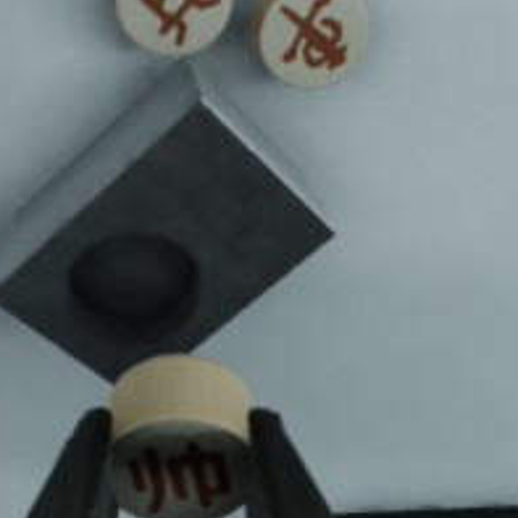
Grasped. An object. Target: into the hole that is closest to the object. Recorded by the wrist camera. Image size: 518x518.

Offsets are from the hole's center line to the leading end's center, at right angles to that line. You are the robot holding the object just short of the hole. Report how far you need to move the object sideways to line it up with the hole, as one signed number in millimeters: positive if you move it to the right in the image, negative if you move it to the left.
-7.4 mm

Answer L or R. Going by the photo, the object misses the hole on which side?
R

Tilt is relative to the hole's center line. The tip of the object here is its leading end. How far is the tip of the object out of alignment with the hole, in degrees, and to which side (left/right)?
5.2 degrees, right

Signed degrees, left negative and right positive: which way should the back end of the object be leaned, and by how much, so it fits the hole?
+5.2°

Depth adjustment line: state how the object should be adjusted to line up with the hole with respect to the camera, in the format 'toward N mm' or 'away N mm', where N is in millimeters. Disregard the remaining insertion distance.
toward 5.4 mm
